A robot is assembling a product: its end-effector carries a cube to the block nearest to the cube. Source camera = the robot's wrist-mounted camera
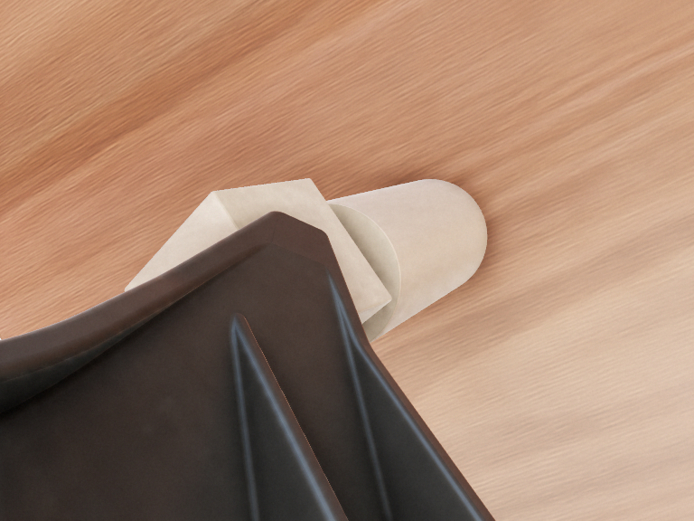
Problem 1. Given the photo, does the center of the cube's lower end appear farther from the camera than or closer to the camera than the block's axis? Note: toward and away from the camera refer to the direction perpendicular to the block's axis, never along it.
farther
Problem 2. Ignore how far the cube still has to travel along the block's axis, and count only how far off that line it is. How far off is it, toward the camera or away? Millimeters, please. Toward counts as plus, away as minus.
-2.7 mm
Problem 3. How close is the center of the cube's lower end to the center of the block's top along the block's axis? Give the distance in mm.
5.1 mm
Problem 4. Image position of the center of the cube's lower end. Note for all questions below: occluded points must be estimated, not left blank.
(303, 280)
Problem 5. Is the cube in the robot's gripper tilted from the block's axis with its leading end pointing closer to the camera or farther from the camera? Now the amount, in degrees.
16 degrees closer
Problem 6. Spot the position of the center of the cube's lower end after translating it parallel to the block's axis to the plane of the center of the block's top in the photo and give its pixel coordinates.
(312, 277)
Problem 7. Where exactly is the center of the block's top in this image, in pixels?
(326, 279)
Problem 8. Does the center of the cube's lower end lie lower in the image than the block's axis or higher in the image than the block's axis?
higher
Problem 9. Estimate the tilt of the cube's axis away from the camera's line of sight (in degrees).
37
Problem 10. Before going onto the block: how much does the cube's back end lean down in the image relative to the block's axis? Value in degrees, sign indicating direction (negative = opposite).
0
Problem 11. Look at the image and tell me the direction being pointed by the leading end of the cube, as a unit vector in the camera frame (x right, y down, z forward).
[0.53, -0.17, 0.83]
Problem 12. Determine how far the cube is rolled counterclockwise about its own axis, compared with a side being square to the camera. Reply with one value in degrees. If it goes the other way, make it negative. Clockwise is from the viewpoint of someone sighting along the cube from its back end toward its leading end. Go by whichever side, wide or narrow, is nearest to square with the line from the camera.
+19
